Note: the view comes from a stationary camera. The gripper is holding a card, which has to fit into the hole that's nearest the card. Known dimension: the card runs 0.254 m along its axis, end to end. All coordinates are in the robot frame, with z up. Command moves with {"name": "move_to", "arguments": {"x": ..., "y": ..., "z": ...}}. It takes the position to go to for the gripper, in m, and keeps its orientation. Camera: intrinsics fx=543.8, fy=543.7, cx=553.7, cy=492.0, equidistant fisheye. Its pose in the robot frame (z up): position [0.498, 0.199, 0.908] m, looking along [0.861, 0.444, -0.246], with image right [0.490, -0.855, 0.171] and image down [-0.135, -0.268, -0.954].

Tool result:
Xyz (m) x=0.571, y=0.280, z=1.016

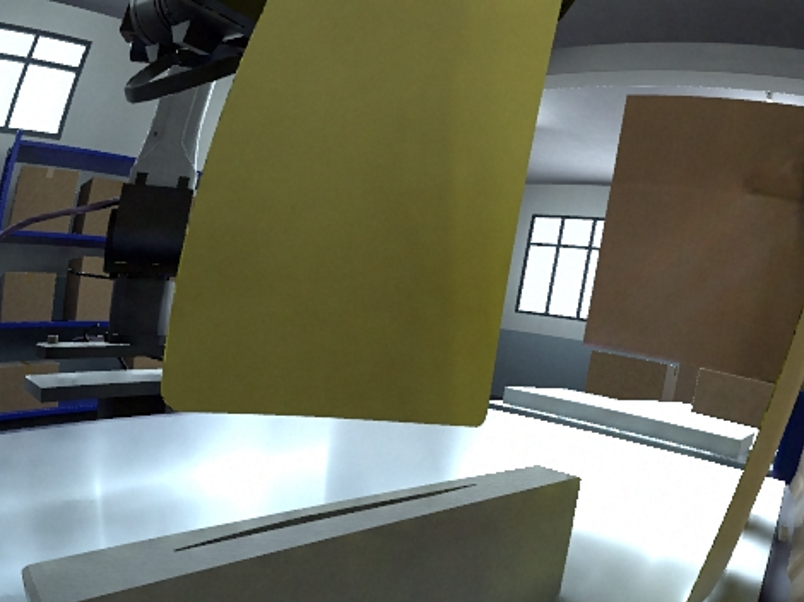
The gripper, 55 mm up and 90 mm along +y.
{"name": "move_to", "arguments": {"x": 0.571, "y": 0.370, "z": 1.071}}

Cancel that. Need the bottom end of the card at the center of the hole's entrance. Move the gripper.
{"name": "move_to", "arguments": {"x": 0.574, "y": 0.283, "z": 0.998}}
